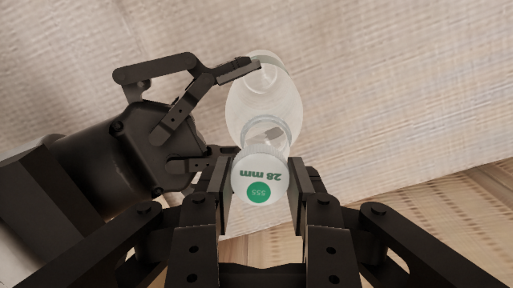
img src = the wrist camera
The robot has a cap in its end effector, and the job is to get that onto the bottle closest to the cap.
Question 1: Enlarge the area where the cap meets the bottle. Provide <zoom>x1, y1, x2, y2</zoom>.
<zoom>210, 110, 310, 210</zoom>
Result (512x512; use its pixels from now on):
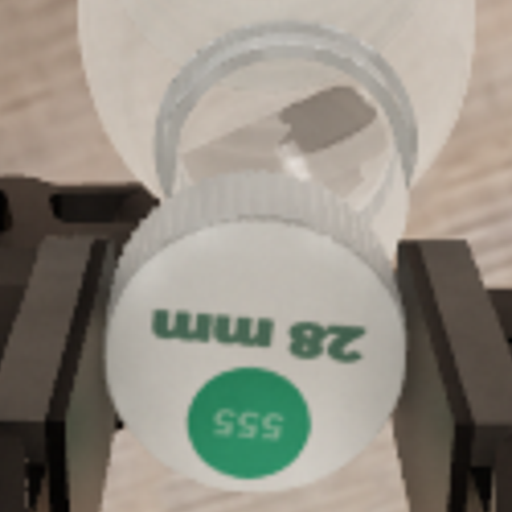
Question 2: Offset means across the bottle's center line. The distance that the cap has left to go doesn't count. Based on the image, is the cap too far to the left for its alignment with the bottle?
Yes
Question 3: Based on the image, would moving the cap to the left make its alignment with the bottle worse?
Yes
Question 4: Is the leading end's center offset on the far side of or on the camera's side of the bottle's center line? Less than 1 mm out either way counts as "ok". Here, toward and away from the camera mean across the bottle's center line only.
far side
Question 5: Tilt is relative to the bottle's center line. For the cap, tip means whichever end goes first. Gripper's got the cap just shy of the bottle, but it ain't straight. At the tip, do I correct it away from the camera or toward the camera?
Toward
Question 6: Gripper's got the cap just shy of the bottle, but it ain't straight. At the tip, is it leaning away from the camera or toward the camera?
Away
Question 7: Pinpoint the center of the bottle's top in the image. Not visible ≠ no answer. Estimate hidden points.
[290, 210]
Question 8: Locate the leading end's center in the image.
[254, 306]
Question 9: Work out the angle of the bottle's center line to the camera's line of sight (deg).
26.8
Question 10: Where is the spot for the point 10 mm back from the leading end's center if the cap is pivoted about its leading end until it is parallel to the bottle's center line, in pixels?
[255, 357]
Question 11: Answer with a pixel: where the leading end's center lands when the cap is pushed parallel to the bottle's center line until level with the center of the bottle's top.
[253, 272]
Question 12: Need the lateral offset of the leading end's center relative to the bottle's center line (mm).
9
